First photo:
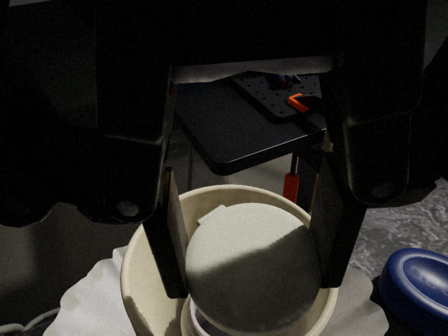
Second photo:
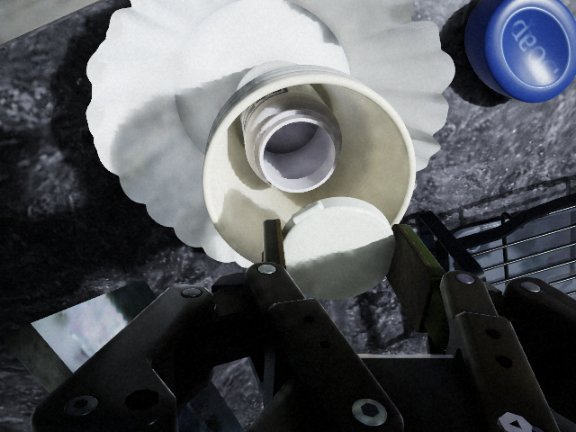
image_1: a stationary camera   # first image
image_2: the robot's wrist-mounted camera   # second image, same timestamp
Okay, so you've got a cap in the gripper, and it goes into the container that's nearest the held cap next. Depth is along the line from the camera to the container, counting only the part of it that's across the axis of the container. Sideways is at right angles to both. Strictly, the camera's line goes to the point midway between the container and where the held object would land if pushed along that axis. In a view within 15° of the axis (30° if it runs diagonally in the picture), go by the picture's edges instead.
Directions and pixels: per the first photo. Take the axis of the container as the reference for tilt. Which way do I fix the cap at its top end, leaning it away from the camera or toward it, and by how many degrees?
Away from the camera, 7°
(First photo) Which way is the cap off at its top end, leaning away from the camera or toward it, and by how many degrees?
Toward the camera, 7°
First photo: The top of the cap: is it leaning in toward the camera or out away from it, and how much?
In toward the camera, 7 degrees
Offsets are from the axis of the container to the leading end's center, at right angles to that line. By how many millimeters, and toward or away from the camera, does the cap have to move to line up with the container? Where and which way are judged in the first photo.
17 mm away from the camera.
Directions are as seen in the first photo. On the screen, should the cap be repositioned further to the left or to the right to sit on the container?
It should be repositioned further to the left.
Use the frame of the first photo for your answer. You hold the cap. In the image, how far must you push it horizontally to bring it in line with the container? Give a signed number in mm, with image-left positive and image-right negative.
+8 mm
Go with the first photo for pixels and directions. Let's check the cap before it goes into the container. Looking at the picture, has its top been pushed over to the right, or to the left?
Left
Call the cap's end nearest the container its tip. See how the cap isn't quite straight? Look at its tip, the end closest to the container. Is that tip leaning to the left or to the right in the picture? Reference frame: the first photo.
Right
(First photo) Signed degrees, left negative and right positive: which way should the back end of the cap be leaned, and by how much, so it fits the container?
+2°
